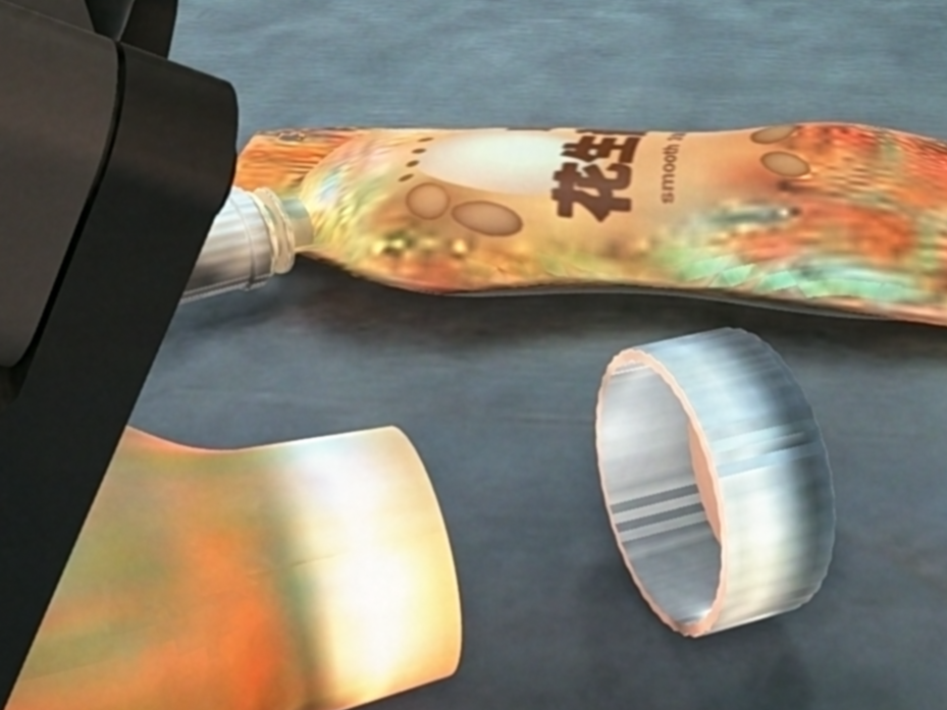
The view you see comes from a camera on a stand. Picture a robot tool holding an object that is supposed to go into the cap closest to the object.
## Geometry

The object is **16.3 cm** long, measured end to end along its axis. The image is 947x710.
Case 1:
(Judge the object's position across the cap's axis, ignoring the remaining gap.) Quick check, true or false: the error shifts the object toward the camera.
True
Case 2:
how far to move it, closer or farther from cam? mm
farther, 0.6 mm
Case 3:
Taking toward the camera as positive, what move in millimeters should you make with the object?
-0.6 mm
